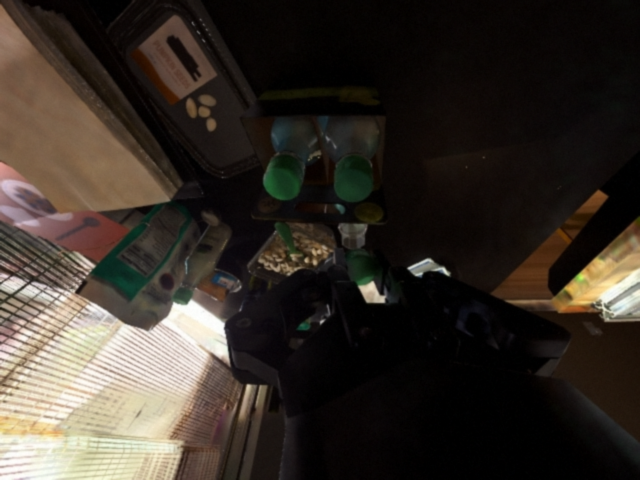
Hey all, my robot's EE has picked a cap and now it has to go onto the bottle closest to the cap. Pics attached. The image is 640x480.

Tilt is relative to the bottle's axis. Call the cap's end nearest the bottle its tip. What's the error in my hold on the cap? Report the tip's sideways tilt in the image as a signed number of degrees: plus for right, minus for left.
-8°
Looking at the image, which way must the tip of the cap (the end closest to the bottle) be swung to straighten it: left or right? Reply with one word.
right
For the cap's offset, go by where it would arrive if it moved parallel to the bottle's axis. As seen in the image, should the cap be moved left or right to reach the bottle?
Left
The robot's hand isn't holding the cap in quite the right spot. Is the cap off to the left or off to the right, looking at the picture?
It's off to the right.
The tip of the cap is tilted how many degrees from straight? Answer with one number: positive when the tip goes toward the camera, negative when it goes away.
-34°
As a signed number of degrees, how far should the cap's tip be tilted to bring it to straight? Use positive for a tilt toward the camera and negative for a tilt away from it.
+34°
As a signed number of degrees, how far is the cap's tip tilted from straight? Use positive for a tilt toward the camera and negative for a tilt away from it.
-34°
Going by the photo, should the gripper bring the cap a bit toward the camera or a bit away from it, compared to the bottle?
A bit toward the camera, 6.7 mm.
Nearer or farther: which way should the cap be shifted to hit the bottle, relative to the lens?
Nearer
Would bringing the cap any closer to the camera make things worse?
No
